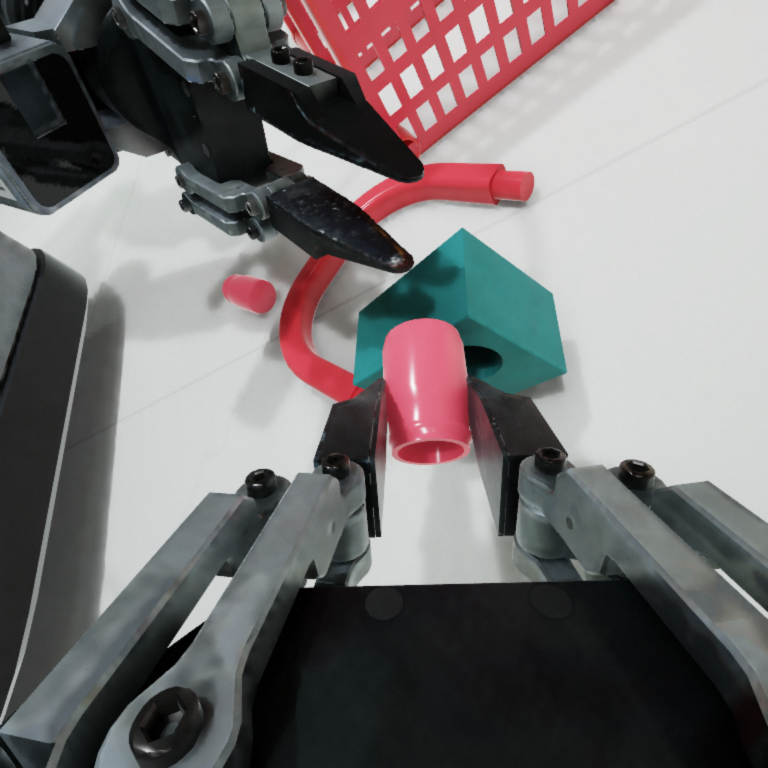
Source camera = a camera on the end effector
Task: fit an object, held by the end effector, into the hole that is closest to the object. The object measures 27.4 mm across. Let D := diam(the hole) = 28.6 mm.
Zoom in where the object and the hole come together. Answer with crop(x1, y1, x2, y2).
crop(280, 210, 560, 490)
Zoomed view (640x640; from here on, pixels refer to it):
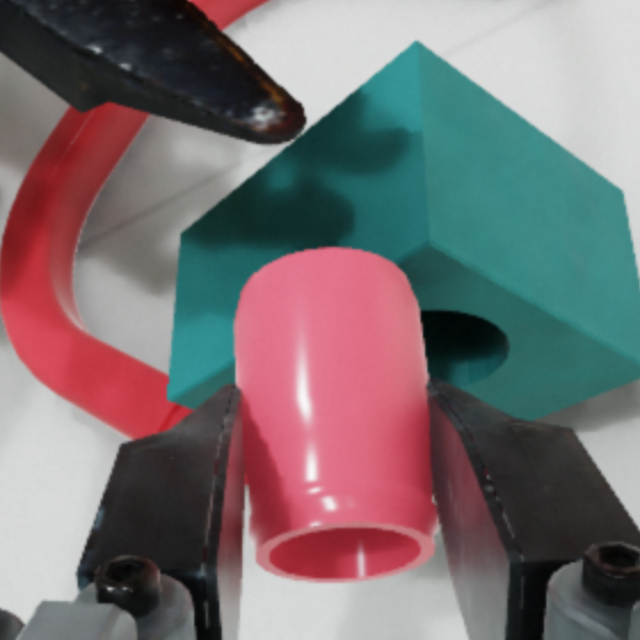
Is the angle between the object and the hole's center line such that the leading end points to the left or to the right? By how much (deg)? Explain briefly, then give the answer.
Leading end at (323, 292)
30 mm back along its center line: (338, 471)
If it were straight, that would be at (324, 474)
The difference has a component of 13.9 px to the right
At about 7.27 px/mm, that's 13.9 / 7.27 = 1.9 mm
Its tail end leans asin(1.9 / 30) = 4° that way, so its leading end points to the left
So: Left, 4 deg
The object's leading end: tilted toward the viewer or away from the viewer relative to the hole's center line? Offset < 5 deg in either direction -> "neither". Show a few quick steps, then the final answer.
If it were straight, the object would be seen about 56° from end-on
It's seen about 55° from end-on
Its tail end leans 56 - 55 = 1° toward the viewer, so its leading end points away from the viewer
So: neither
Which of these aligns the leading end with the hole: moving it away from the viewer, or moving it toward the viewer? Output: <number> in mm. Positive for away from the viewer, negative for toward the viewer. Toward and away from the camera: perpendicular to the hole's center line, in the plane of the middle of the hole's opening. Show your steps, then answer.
Leading end at (323, 292), hole at (423, 354)
Gap along the axis ≈ 1.7 mm
Pushed straight in, it lands at (323, 283)
Its miss has a component of 75.4 px toward the viewer
Scale that way ≈ 3.25 px/mm
Offset = 75.4 / 3.25 = 23.2 mm
So: +23.2
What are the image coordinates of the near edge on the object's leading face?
(317, 239)
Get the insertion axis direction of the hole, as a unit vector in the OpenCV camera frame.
[0.04, -0.89, 0.46]
